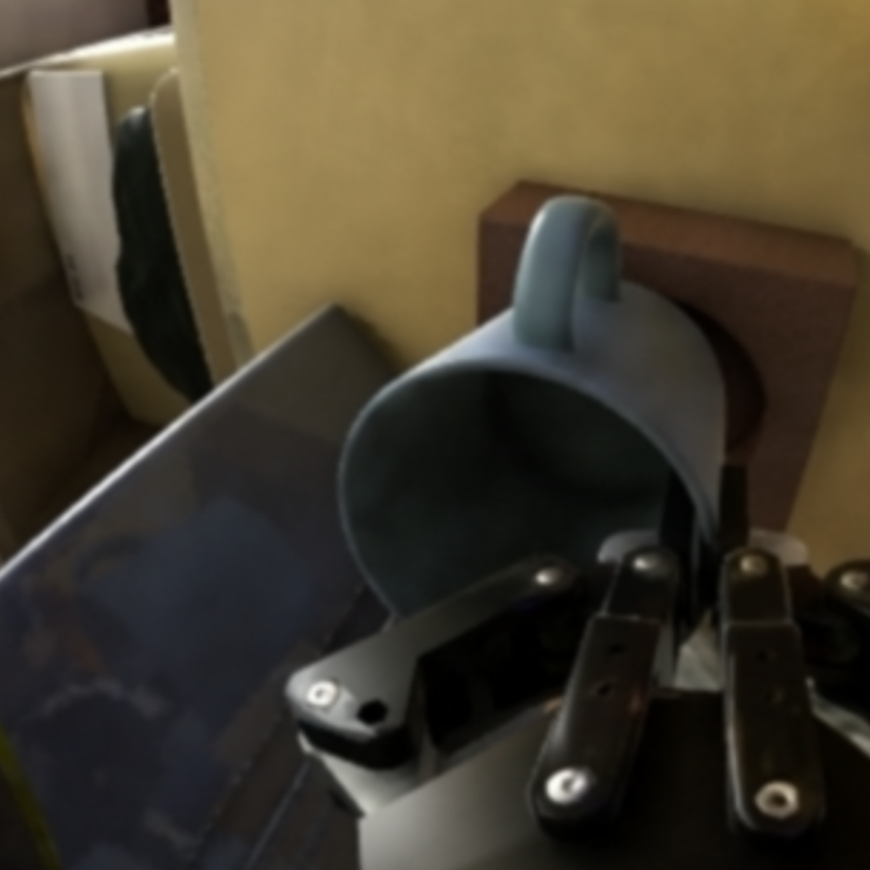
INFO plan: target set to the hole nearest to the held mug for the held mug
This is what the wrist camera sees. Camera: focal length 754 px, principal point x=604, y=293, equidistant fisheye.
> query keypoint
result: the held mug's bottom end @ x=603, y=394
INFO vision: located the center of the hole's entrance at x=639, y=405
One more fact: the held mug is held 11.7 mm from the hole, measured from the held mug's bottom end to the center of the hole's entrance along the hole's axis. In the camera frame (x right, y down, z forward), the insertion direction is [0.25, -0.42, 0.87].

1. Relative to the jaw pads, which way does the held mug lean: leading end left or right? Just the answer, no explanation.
right
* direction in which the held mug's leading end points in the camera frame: [0.22, -0.26, 0.94]
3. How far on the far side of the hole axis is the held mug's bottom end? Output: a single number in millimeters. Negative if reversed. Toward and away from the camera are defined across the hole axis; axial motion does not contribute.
-6.7
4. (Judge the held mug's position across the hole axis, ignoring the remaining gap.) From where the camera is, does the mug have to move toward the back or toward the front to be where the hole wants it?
back
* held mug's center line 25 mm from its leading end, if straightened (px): x=581, y=439
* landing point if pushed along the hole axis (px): x=611, y=375
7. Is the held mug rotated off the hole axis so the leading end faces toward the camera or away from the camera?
away
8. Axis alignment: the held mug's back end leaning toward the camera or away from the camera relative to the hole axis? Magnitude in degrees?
10 degrees toward
